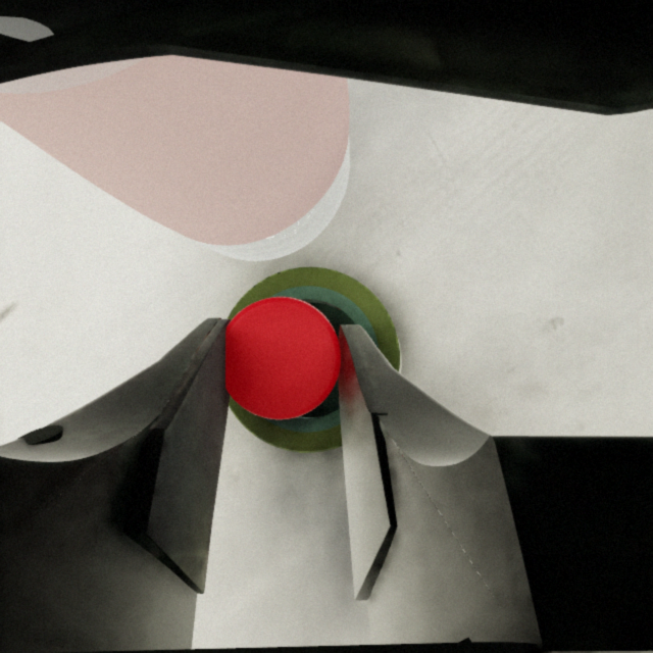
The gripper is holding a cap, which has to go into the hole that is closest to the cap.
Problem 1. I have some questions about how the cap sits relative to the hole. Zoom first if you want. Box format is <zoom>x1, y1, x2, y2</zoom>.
<zoom>160, 250, 440, 530</zoom>
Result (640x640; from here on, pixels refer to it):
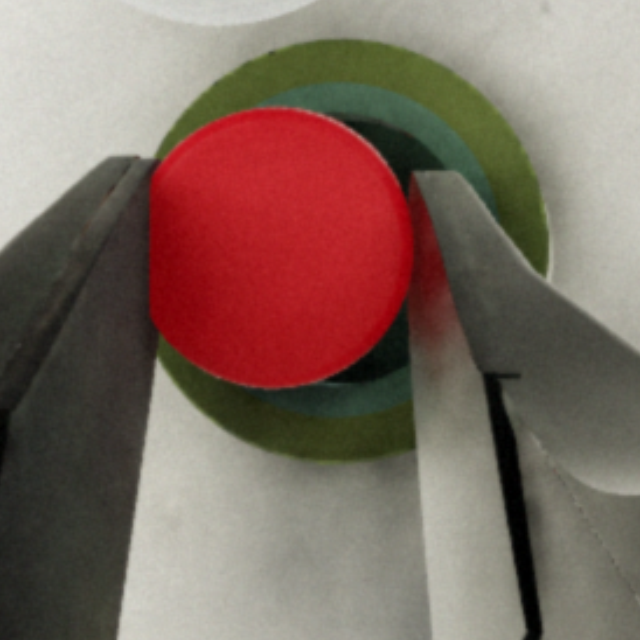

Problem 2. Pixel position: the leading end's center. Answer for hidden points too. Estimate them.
(277, 240)

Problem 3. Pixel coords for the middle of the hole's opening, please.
(333, 247)

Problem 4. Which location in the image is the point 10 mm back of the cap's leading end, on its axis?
(273, 248)

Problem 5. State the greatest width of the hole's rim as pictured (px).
274

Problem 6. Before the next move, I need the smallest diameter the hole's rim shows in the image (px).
267

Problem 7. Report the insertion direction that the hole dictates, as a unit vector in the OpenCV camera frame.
[0.15, 0.11, 0.98]

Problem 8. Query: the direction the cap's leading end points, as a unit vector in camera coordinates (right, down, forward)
[-0.03, -0.04, 1.00]

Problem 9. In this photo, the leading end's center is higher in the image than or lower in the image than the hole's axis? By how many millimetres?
0 mm

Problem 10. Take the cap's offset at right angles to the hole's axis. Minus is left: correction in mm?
4 mm

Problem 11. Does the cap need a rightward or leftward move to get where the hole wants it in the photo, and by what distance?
Rightward, 4 mm

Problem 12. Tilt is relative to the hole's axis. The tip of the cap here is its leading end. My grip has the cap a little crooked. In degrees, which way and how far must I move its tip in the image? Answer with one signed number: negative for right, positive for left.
-10°

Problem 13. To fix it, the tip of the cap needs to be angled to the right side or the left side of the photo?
It needs to be angled to the right side.

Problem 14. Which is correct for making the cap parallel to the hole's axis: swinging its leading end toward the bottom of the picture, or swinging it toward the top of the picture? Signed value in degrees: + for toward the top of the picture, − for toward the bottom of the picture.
-8

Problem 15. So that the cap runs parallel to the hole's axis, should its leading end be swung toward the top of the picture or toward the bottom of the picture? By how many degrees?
8° down

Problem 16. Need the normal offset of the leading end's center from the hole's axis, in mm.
4
